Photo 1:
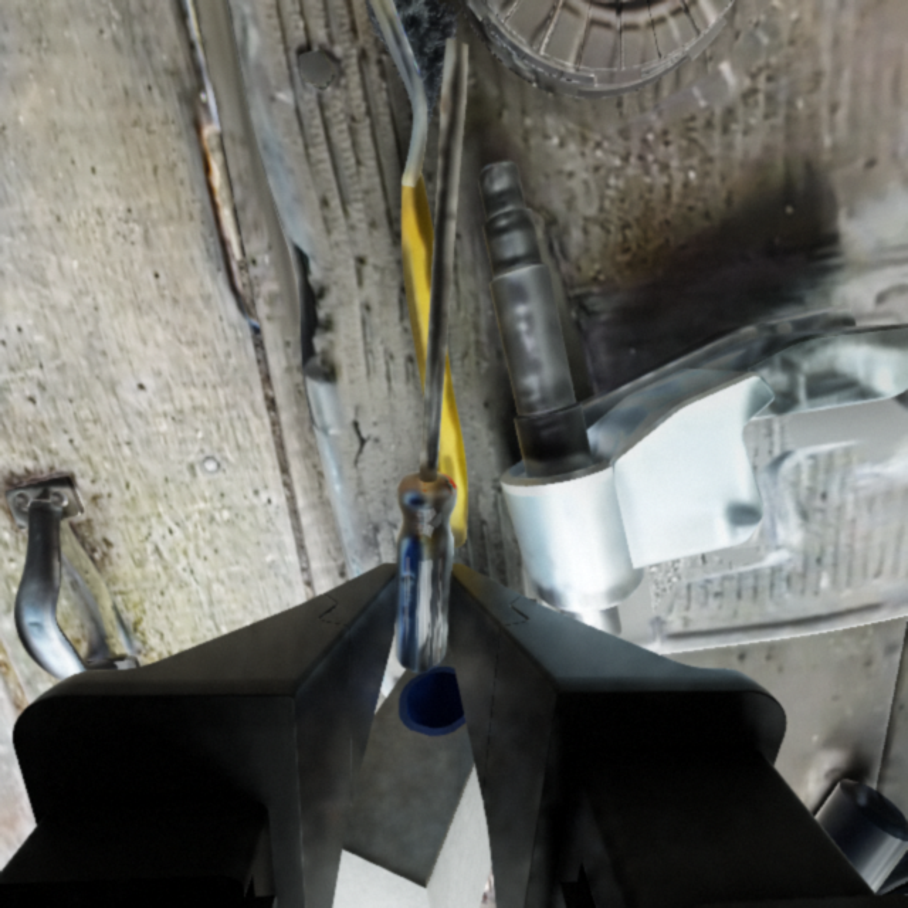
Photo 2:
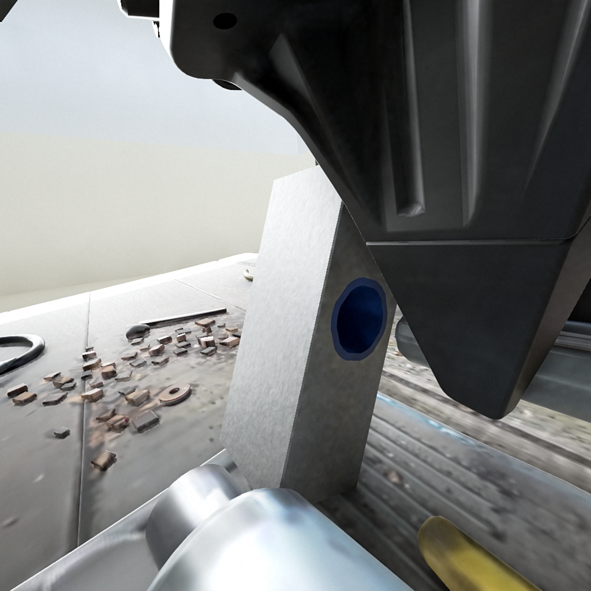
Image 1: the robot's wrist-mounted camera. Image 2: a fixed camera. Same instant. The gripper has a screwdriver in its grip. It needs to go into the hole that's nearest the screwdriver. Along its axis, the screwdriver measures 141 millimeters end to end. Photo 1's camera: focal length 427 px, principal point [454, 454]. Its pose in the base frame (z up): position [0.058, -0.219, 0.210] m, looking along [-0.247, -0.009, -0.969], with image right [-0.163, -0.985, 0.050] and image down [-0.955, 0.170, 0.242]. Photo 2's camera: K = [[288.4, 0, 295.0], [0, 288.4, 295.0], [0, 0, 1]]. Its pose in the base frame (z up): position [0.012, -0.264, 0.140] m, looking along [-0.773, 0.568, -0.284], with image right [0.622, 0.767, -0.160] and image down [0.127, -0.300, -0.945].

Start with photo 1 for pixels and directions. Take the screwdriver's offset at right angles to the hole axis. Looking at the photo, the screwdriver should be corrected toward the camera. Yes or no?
Yes
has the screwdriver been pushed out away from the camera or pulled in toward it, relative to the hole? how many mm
pushed out away from the camera, 2.2 mm
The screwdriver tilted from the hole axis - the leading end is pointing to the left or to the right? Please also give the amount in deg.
9° left
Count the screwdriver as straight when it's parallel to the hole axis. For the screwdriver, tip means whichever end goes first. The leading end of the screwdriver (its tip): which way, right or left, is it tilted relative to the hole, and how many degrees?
Left, 9°
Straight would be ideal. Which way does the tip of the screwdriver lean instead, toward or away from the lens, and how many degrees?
Away from the lens, 8°
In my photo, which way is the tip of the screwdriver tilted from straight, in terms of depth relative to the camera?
Away from the camera
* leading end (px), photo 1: [419, 659]
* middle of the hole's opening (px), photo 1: [439, 697]
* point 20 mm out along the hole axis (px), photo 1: [430, 638]
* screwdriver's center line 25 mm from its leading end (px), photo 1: [423, 587]
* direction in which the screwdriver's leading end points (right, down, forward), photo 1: [-0.07, 0.94, 0.35]
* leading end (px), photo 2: [409, 330]
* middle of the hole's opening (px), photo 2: [361, 320]
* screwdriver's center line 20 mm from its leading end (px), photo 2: [485, 350]
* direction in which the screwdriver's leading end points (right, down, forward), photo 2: [-0.41, -0.08, 0.91]
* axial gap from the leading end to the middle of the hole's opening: 12.5 mm
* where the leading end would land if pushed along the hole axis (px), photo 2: [371, 320]
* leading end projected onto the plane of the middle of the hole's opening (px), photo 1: [425, 695]
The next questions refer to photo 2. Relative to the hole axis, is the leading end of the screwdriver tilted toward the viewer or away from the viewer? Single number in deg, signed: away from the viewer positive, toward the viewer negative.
12
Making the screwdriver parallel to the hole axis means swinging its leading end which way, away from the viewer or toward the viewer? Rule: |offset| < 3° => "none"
toward
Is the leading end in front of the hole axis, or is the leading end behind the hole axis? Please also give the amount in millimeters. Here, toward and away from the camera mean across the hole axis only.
4.5 mm behind
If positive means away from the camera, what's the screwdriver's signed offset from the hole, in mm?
+4.5 mm
